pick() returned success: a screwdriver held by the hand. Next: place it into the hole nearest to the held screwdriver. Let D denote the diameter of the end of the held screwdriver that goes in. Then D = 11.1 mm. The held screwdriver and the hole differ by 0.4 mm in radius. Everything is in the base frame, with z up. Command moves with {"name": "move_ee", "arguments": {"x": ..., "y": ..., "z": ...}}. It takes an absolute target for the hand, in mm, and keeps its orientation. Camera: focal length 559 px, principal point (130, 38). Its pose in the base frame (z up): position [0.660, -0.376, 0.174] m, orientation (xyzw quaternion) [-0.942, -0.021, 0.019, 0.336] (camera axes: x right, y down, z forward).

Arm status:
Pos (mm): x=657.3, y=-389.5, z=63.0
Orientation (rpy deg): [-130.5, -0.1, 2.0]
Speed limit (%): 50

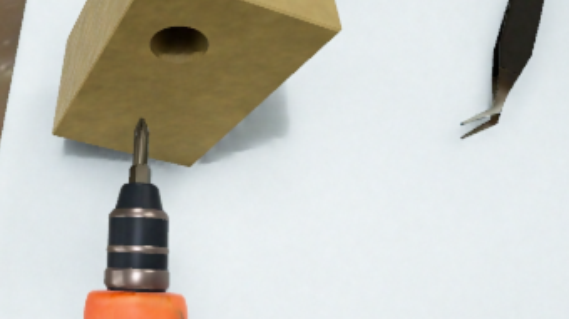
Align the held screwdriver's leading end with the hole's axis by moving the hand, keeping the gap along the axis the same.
{"name": "move_ee", "arguments": {"x": 664.3, "y": -389.5, "z": 69.7}}
